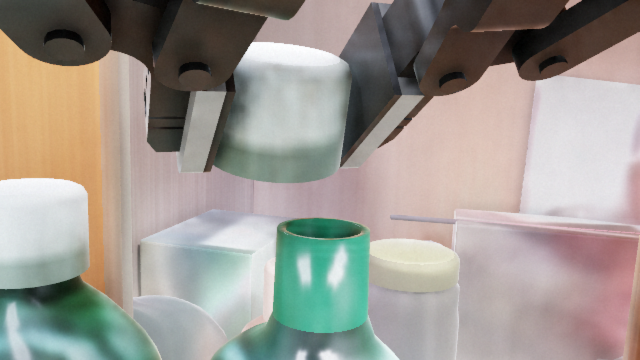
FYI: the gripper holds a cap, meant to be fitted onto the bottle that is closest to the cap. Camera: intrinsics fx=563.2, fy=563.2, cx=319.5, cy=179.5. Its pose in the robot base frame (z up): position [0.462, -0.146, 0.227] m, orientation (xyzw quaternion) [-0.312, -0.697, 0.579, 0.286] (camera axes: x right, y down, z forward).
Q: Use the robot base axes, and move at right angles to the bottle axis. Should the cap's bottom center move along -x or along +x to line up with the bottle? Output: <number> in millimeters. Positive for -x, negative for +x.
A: 7.2
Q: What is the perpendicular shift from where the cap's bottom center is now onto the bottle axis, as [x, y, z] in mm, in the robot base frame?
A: [-7.2, 9.9, 0.0]
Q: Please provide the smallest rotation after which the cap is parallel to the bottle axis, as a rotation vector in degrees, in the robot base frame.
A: [12, -7, 0]
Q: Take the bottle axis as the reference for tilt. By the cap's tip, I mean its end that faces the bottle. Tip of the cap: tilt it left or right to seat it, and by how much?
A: Right by 4°
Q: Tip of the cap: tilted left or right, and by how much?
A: Left by 4°
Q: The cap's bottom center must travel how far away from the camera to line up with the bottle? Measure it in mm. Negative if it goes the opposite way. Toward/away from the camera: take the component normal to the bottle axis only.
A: -1.2
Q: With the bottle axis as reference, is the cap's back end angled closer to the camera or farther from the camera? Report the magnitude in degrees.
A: 13° closer
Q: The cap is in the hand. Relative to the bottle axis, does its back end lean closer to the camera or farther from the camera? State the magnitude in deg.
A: 13° closer
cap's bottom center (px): (273, 156)
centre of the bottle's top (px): (323, 228)
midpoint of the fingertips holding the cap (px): (271, 121)
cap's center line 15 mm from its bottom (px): (279, 93)
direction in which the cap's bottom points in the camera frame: [-0.12, 0.92, 0.38]
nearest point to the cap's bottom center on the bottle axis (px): (326, 158)
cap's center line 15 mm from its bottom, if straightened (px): (275, 91)
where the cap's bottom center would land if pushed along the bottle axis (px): (272, 225)
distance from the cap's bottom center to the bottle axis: 12.3 mm
